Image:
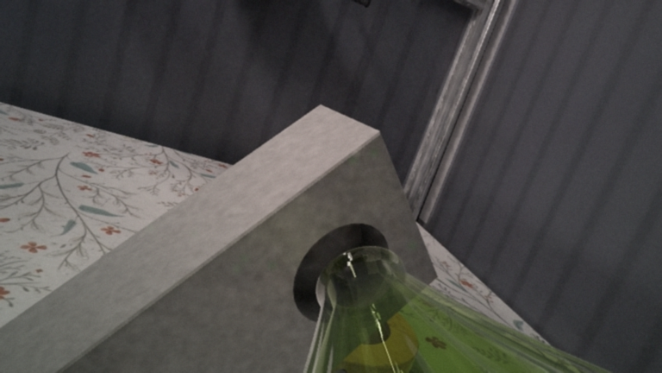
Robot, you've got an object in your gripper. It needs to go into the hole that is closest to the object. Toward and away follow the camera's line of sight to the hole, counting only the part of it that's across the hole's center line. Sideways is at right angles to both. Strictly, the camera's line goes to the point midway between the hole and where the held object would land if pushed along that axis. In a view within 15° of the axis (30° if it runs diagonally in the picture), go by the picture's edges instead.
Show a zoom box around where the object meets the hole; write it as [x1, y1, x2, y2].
[230, 53, 550, 373]
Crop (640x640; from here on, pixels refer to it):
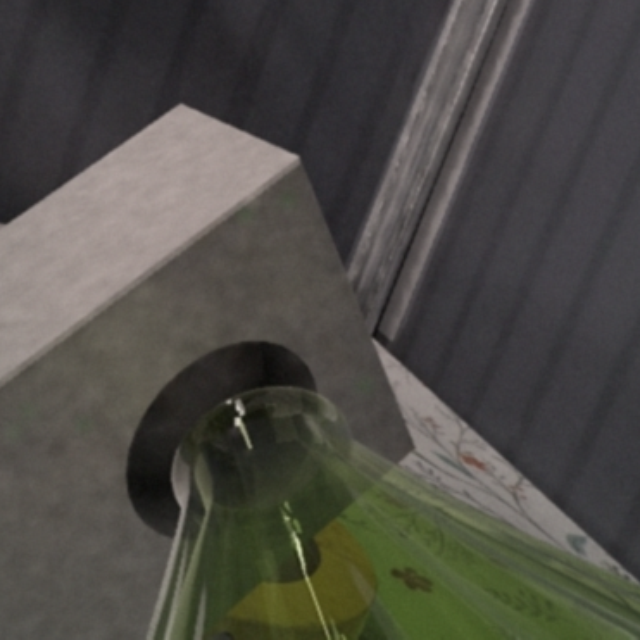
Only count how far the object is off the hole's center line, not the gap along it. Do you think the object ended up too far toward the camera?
Yes
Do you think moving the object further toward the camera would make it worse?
Yes
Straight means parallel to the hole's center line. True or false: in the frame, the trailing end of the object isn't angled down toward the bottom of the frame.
False
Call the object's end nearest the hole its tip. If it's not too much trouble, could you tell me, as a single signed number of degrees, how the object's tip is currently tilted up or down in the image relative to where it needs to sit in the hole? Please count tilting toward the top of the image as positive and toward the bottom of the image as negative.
+18°
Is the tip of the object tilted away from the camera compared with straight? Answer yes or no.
yes
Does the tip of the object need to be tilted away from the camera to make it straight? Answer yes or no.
no
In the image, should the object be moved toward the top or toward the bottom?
Bottom
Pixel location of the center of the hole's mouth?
(227, 443)
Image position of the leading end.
(260, 455)
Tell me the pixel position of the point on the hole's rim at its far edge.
(281, 493)
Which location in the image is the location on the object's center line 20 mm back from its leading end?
(298, 547)
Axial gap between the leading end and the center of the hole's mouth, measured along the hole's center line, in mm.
14 mm
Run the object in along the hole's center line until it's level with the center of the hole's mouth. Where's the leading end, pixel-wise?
(217, 416)
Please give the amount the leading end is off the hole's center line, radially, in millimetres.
7
